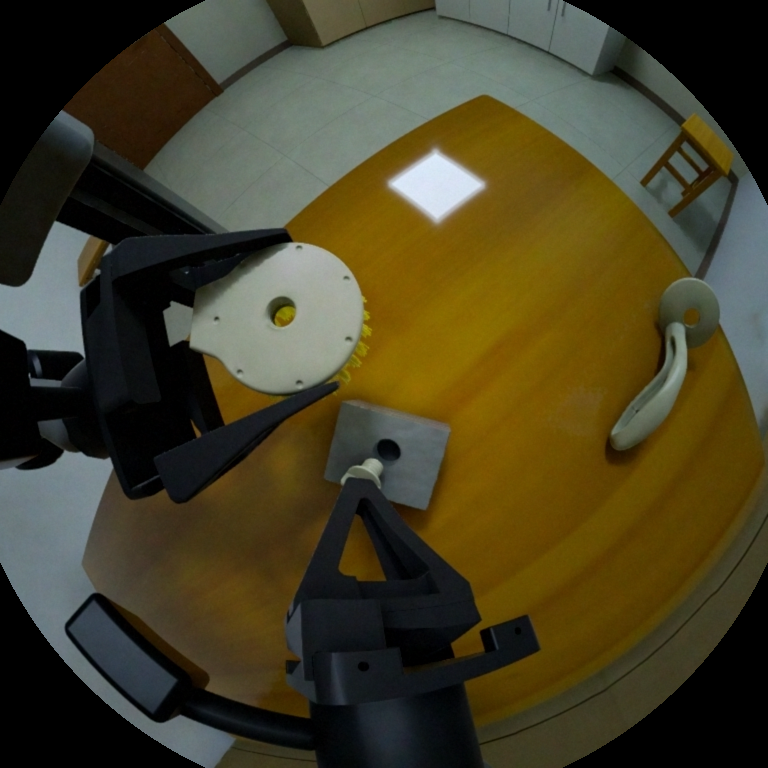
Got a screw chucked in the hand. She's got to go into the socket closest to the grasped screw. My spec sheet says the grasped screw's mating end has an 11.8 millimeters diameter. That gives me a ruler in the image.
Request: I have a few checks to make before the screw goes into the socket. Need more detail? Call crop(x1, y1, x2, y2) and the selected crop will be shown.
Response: crop(340, 410, 440, 510)
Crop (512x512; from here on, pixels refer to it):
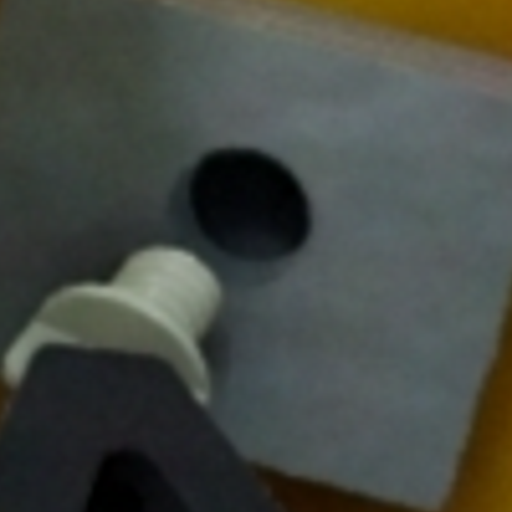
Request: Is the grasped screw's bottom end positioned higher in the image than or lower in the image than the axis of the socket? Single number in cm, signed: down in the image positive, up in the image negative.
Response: 0.6
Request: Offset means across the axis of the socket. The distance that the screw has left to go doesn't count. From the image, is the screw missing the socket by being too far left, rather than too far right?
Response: Yes
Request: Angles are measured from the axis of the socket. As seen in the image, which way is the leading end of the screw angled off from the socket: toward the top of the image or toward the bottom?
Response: top
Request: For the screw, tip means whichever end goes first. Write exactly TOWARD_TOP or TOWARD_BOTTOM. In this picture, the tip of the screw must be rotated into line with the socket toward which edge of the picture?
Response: TOWARD_BOTTOM
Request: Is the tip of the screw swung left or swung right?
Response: It's swung right.
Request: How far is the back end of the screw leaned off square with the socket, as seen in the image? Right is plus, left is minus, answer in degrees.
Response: -12°
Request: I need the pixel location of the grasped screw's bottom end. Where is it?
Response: (176, 283)
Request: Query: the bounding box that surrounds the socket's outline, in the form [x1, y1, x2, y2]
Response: [165, 146, 311, 289]
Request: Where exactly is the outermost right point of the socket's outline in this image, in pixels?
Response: (311, 221)
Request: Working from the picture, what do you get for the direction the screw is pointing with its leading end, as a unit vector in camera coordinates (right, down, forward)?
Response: [0.38, -0.35, 0.86]
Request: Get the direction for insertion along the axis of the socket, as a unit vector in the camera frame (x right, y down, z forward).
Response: [0.18, 0.02, 0.98]
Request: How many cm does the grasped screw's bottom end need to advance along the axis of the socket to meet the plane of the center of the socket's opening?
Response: 0.6 cm
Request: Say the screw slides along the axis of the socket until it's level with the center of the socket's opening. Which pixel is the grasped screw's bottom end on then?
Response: (188, 270)
